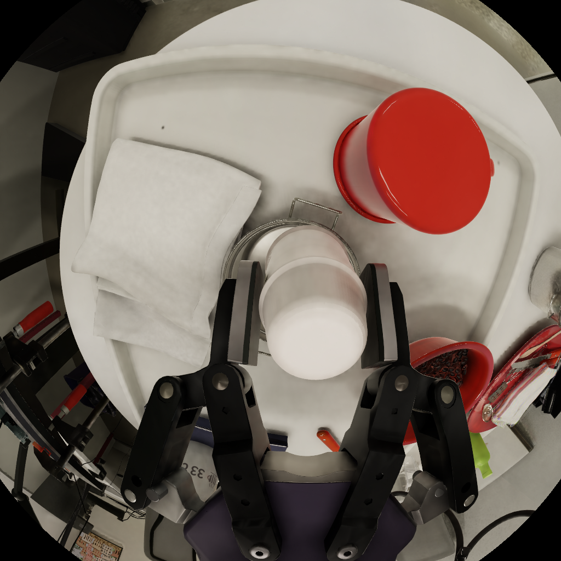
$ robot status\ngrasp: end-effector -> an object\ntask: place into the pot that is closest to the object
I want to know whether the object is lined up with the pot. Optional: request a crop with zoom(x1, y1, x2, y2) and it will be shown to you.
zoom(170, 80, 500, 410)
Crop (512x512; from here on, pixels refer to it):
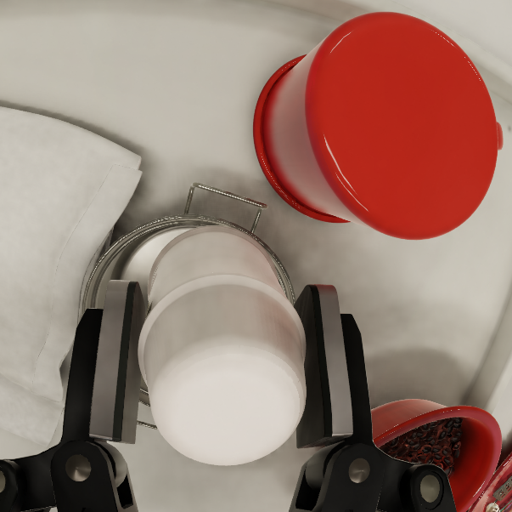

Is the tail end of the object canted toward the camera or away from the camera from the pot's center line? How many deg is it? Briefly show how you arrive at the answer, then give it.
Leading end at (213, 290)
50 mm back along its center line: (223, 359)
If it were straight, that would be at (223, 361)
The difference has a component of 2.1 px toward the camera
At about 3.88 px/mm, that's 2.1 / 3.88 = 0.5 mm
Its tail end leans asin(0.5 / 50) = 1° that way, so its leading end points away from the camera
Final answer: 1 deg toward

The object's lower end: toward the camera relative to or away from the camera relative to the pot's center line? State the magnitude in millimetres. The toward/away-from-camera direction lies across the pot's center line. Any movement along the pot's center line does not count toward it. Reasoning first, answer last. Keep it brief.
Leading end at (213, 290), pot at (189, 326)
Gap along the axis ≈ 28.0 mm
Pushed straight in, it lands at (210, 269)
Its miss has a component of 56.4 px toward the camera
Scale that way ≈ 2.17 px/mm
Offset = 56.4 / 2.17 = 26.0 mm
Final answer: 26.0 mm toward

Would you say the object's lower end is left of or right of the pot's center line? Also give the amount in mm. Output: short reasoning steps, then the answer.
Leading end at (213, 290), pot at (189, 326)
Gap along the axis ≈ 28.0 mm
Pushed straight in, it lands at (210, 269)
Its miss has a component of 23.1 px right
Scale that way ≈ 2.31 px/mm
Offset = 23.1 / 2.31 = 10.0 mm
Final answer: 10.0 mm right
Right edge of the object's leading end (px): (277, 288)
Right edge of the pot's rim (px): (293, 322)
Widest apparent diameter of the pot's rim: 208 px
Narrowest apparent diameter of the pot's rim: 192 px
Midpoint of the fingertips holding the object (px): (220, 289)
